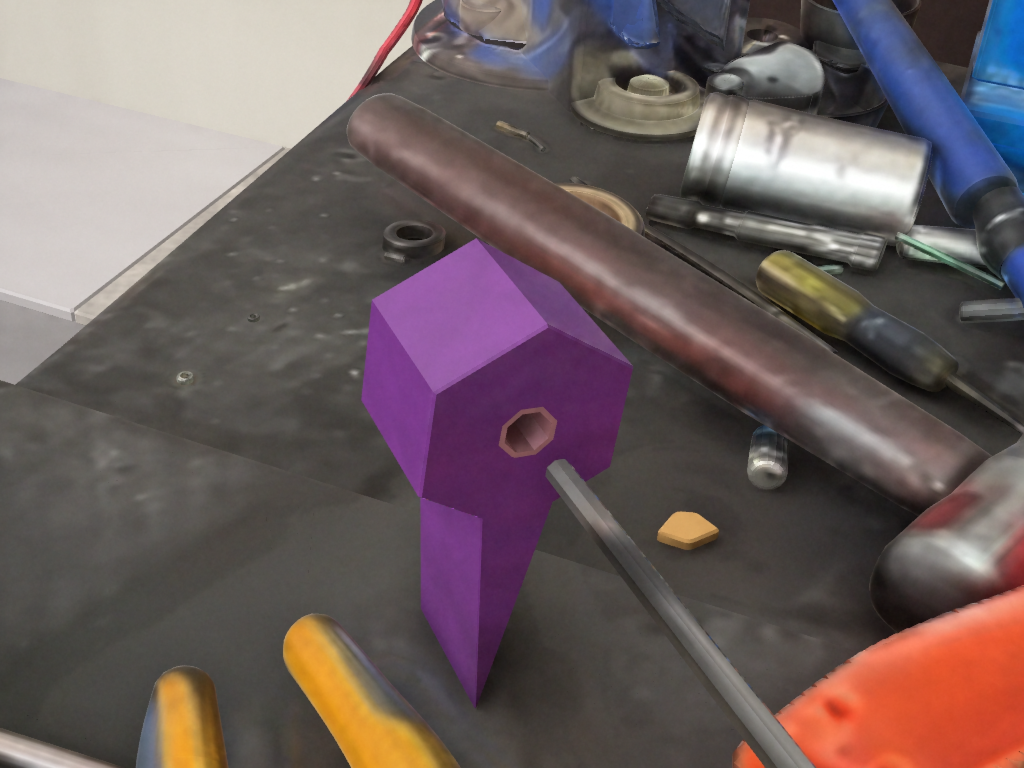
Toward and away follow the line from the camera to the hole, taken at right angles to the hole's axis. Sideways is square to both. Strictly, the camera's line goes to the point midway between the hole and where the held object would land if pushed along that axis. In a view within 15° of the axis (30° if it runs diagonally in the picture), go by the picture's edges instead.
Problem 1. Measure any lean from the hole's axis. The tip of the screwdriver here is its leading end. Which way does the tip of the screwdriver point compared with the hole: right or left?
Left
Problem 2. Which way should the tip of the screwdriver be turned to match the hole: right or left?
Right
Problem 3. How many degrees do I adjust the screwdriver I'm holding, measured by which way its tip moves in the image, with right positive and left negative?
2°
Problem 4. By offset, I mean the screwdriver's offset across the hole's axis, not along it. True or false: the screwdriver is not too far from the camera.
False
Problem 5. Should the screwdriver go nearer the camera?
Yes
